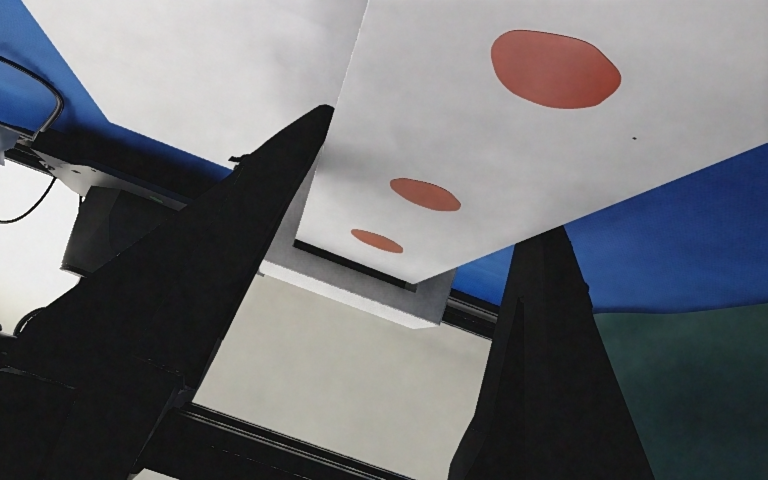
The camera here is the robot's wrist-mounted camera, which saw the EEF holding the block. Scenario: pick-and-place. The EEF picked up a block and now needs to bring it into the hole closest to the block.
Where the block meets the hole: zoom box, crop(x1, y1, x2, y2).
crop(260, 0, 620, 360)
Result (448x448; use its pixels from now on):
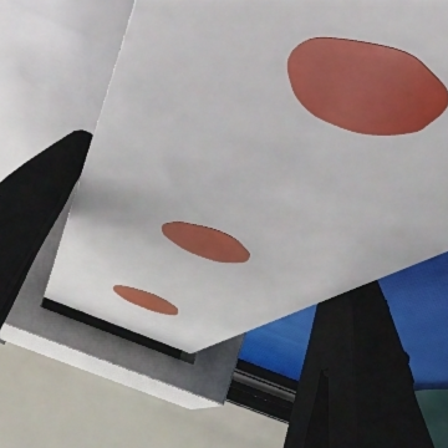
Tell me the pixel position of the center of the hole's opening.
(126, 310)
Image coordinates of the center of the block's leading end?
(126, 304)
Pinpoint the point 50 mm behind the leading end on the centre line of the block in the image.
(157, 273)
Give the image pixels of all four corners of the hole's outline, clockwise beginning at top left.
(59, 255), (209, 314), (193, 364), (39, 306)
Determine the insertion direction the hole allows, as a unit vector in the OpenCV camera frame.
[-0.21, 0.18, 0.96]
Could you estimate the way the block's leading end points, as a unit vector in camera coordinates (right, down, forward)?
[-0.21, 0.18, 0.96]
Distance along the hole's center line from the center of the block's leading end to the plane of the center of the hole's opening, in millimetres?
Hard to tell when looking along the axis: roughly 0 to 15 mm. A side view would settle it.
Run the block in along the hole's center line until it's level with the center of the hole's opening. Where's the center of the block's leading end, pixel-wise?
(123, 306)
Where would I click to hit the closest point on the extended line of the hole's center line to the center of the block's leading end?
(129, 308)
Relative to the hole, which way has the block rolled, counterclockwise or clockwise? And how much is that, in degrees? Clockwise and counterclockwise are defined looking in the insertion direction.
0°
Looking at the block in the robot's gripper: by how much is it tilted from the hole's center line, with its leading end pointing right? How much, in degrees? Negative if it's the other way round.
0
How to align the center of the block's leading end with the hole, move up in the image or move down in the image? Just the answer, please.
Down
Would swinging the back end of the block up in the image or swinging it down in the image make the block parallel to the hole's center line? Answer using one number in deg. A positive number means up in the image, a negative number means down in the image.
0
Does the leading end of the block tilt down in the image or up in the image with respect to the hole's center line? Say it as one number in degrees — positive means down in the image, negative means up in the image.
0
